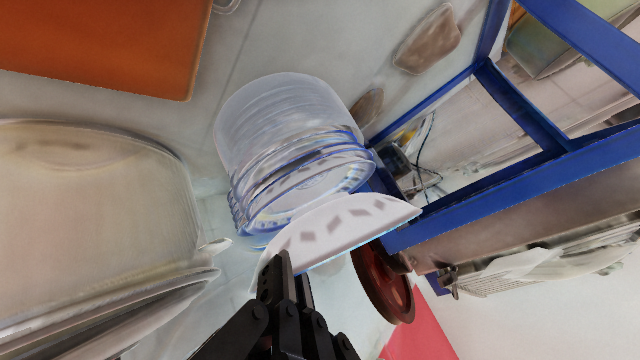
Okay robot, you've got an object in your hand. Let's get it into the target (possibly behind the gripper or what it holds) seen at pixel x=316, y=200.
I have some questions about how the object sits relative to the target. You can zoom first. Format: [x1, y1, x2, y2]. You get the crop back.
[180, 30, 510, 360]
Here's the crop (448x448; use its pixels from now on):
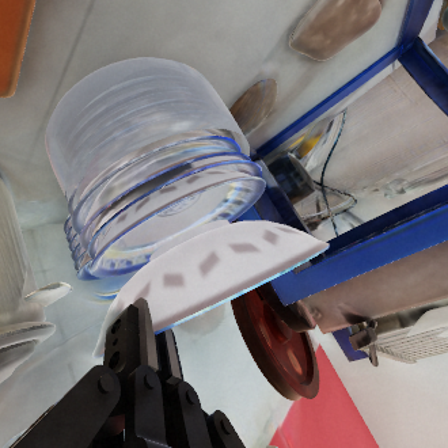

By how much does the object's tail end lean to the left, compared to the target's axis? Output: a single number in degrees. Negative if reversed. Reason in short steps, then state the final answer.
Leading end at [189, 241]
30 mm back along its center line: [206, 275]
If it were straight, that would be at [206, 275]
The difference has a component of 0.7 px to the left
At about 1.28 px/mm, that's 0.7 / 1.28 = 0.5 mm
Its tail end leans asin(0.5 / 30) = 1° that way, so its leading end points to the right
Final answer: 1

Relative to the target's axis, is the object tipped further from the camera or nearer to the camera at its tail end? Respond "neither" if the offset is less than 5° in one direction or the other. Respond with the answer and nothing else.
neither
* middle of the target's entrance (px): [185, 231]
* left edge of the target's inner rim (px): [105, 271]
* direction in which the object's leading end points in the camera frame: [-0.42, -0.85, 0.32]
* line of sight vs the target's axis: 77°
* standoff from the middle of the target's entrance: 16.0 mm
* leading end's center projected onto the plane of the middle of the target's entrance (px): [181, 224]
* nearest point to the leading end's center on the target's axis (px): [192, 246]
